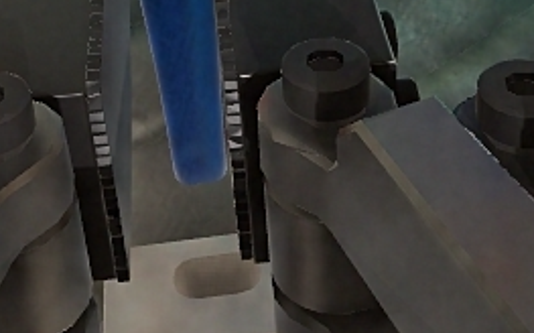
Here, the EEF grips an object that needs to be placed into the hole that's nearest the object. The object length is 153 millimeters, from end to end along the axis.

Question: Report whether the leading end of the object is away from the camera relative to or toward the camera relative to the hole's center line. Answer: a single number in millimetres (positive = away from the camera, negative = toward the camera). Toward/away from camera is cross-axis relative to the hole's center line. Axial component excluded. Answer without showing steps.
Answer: -0.7

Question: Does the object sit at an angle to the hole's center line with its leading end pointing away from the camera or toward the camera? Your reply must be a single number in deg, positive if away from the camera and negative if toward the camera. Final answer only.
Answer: 27

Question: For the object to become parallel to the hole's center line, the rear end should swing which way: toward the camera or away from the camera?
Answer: away

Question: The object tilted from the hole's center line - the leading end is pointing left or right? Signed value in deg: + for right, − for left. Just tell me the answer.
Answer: 0
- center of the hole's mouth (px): [217, 274]
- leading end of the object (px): [201, 173]
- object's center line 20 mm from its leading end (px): [192, 107]
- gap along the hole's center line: 21.0 mm
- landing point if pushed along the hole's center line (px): [215, 277]
